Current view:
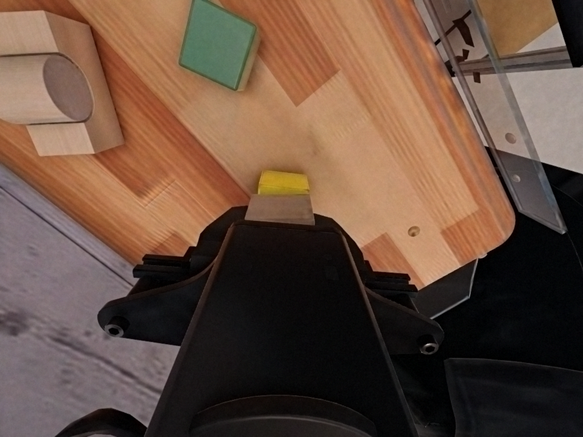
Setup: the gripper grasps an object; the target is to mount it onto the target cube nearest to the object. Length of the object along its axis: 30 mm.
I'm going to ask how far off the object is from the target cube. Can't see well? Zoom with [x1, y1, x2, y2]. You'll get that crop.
[240, 150, 340, 250]
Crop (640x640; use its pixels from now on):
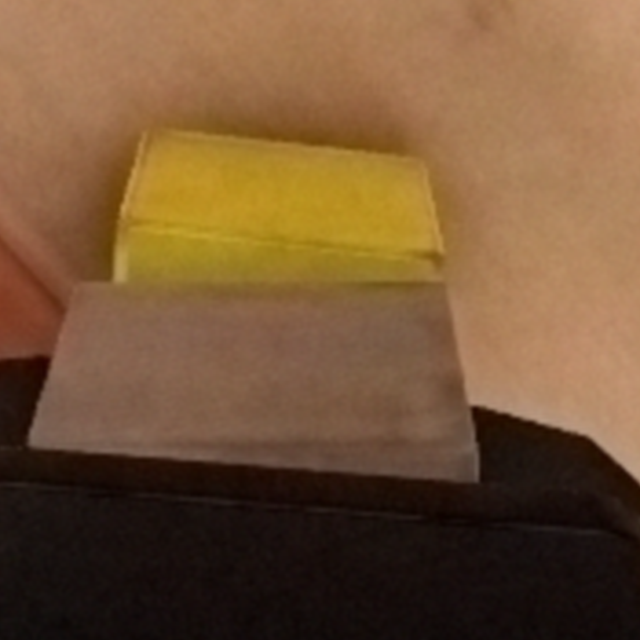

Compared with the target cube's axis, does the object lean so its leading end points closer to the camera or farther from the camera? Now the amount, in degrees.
1 deg closer

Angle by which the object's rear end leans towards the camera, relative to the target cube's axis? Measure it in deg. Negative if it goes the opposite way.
-1

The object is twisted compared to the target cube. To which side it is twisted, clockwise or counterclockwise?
Counterclockwise

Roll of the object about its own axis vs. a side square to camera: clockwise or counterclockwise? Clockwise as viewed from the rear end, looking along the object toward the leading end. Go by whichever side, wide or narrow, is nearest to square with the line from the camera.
Counterclockwise
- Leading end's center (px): x=264, y=438
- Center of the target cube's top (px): x=266, y=386
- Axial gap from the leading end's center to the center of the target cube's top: 11.7 mm
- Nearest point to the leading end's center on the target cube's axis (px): x=264, y=442
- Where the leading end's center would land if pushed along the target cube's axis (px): x=266, y=382
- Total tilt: 1 deg
